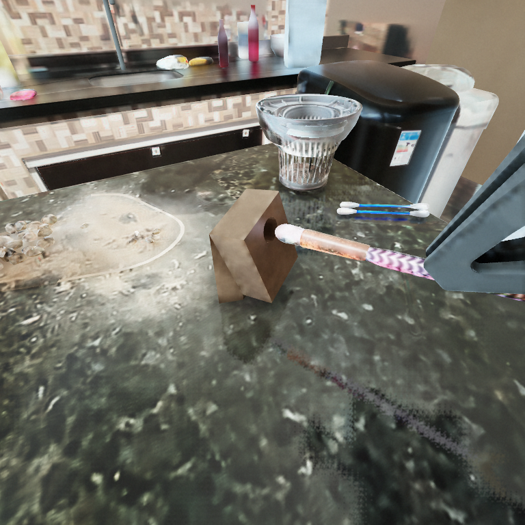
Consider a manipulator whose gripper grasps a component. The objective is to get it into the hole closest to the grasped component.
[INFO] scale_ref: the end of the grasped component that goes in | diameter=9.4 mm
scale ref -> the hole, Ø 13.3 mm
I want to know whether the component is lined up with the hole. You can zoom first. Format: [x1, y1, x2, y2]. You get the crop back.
[230, 190, 330, 290]
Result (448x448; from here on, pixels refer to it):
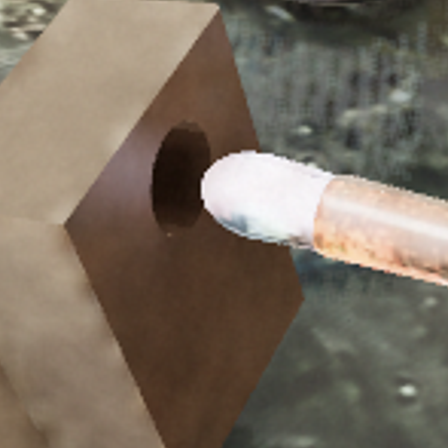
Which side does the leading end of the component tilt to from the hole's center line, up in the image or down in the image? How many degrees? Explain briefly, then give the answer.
Leading end at (204, 182)
20 mm back along its center line: (366, 223)
If it were straight, that would be at (365, 206)
The difference has a component of 16.5 px down in the image
At about 9.39 px/mm, that's 16.5 / 9.39 = 1.8 mm
Its tail end leans asin(1.8 / 20) = 5° that way, so its leading end points up in the image
Answer: 5° up
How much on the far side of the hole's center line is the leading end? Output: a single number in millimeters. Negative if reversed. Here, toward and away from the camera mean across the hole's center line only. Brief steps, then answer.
Leading end at (204, 182), hole at (182, 179)
Gap along the axis ≈ 2.9 mm
Pushed straight in, it lands at (183, 179)
Its miss has a component of 1.6 px farther from the camera
Scale that way ≈ 4.37 px/mm
Offset = 1.6 / 4.37 = 0.4 mm
Answer: 0.4
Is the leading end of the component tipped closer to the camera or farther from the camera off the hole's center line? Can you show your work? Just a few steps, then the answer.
If it were straight, the component would be seen about 60° from end-on
It's seen about 65° from end-on
Its tail end leans 65 - 60 = 5° farther from the camera, so its leading end points closer to the camera
Answer: Closer
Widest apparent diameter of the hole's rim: 117 px
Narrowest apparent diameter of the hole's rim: 59 px
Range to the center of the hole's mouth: 15.2 cm
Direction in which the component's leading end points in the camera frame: [-0.86, -0.27, 0.44]
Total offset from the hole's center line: 0.4 mm
